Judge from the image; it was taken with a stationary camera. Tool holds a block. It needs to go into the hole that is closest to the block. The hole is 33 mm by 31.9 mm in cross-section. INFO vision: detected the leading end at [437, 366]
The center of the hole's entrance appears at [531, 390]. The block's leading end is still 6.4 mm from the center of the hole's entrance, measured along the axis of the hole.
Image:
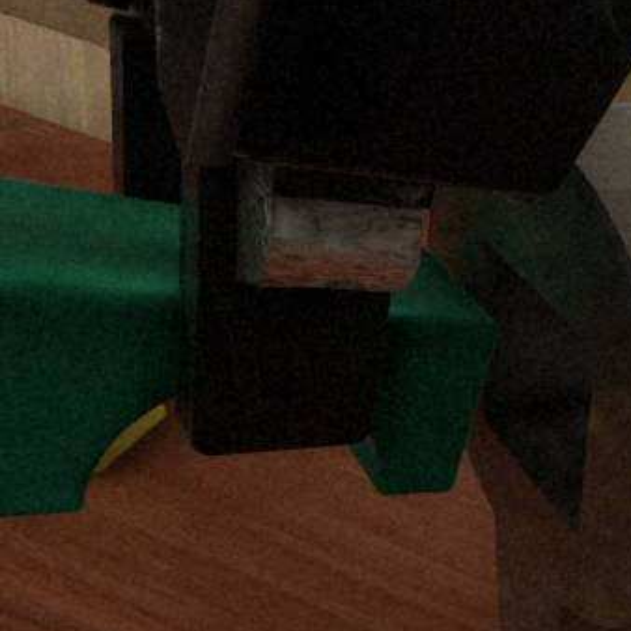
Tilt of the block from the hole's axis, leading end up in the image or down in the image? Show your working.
Leading end at [437, 366]
50 mm back along its center line: [49, 347]
If it were straight, that would be at [67, 446]
The difference has a component of 97.7 px up in the image
At about 8.43 px/mm, that's 97.7 / 8.43 = 11.6 mm
Its rear end leans asin(11.6 / 50) = 13° that way, so its leading end points down in the image
Answer: down

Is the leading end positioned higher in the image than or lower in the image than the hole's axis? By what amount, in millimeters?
6.6 mm higher

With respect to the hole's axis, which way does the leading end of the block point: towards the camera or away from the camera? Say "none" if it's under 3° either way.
away

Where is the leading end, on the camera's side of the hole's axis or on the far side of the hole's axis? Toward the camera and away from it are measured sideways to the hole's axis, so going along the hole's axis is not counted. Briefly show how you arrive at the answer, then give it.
Leading end at [437, 366], hole at [531, 390]
Gap along the axis ≈ 6.4 mm
Pushed straight in, it lands at [475, 358]
Its miss has a component of 45.3 px away from the camera
Scale that way ≈ 2.43 px/mm
Offset = 45.3 / 2.43 = 18.6 mm
Answer: far side

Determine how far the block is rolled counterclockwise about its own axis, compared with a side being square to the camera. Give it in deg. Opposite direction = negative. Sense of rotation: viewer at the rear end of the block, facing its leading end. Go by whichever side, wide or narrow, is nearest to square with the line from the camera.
-29

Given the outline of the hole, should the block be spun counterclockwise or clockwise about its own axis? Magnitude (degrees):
1° clockwise
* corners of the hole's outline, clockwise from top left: [482, 236], [595, 352], [577, 538], [483, 419]
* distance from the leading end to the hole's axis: 19.8 mm
